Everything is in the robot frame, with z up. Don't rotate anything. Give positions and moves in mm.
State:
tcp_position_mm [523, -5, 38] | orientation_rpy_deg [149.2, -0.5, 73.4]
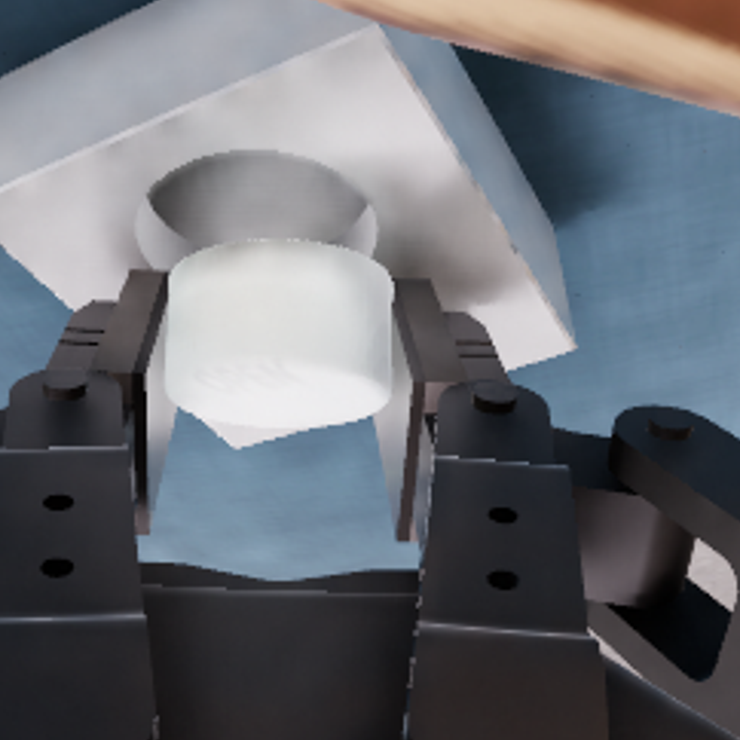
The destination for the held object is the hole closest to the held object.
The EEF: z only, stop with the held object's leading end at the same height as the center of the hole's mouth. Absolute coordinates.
[523, -5, 32]
